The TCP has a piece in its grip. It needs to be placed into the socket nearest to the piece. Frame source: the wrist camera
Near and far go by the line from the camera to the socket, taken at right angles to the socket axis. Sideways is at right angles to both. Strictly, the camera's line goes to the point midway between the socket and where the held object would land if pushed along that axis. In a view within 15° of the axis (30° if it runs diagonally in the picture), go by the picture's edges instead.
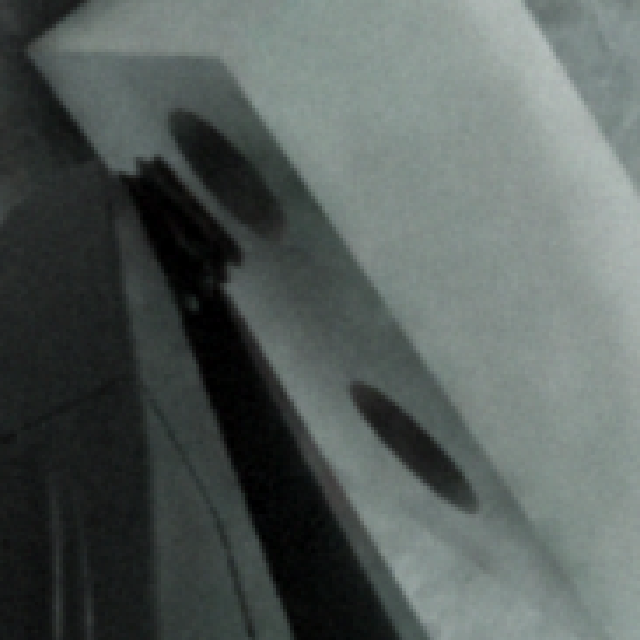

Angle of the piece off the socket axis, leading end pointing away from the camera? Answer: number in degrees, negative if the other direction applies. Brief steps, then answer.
If it were straight, the piece would be seen about 76° from end-on
It's seen about 91° from end-on
Its rear end leans 91 - 76 = 15° away from the camera, so its leading end points towards the camera
=> -15
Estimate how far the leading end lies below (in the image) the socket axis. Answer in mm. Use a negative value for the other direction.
0.4
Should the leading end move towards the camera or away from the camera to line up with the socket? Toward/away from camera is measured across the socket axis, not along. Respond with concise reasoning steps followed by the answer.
Leading end at (202, 203), socket at (225, 175)
Gap along the axis ≈ 2.8 mm
Pushed straight in, it lands at (223, 183)
Its miss has a component of 6.8 px away from the camera
Scale that way ≈ 3.01 px/mm
Offset = 6.8 / 3.01 = 2.3 mm
=> towards
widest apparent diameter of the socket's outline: 176 px
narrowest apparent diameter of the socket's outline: 49 px
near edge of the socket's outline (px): (245, 158)
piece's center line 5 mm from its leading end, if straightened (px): (162, 237)
